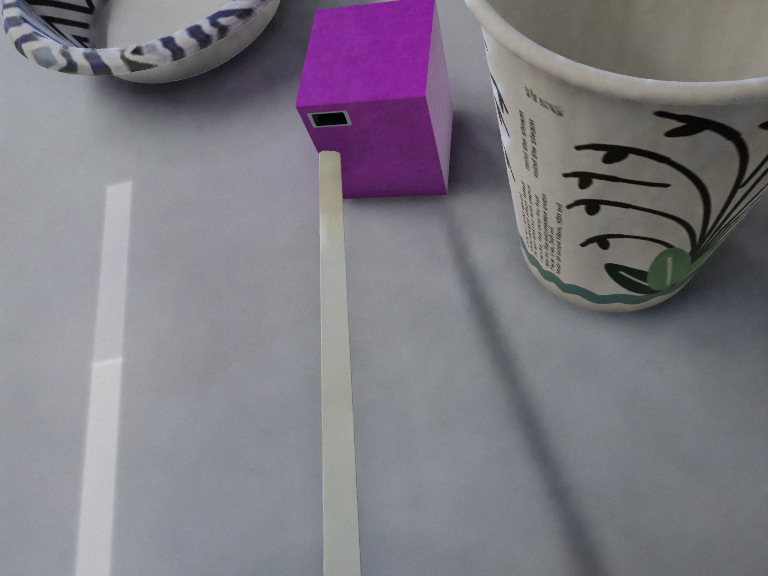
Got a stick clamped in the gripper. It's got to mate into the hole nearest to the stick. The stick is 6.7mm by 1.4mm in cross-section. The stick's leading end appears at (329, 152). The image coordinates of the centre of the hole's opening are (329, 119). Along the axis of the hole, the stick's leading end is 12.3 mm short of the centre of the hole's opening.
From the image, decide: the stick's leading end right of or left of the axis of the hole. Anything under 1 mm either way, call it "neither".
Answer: Right
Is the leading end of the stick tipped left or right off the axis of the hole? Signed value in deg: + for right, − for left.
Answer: -7
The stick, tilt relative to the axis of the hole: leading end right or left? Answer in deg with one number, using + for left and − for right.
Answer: 7
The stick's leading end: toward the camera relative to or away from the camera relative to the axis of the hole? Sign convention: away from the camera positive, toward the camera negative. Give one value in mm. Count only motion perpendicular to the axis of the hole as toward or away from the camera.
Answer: 0.7
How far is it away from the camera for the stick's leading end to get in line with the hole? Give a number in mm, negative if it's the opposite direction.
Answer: -0.7
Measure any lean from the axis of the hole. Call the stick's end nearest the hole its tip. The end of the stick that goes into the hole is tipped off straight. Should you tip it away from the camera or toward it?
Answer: toward
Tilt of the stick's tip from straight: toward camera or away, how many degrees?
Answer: Away, 18°
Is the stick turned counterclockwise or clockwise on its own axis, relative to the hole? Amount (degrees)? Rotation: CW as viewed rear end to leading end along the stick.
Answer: Clockwise, 17°
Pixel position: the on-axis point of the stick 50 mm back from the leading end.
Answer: (333, 267)
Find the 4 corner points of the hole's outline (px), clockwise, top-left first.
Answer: (310, 114), (343, 112), (348, 124), (316, 126)
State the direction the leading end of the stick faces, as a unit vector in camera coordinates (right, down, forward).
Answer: [-0.08, -0.75, 0.66]
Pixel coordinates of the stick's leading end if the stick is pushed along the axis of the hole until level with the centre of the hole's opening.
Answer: (335, 121)
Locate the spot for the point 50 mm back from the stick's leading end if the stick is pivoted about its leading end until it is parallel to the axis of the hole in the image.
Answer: (304, 295)
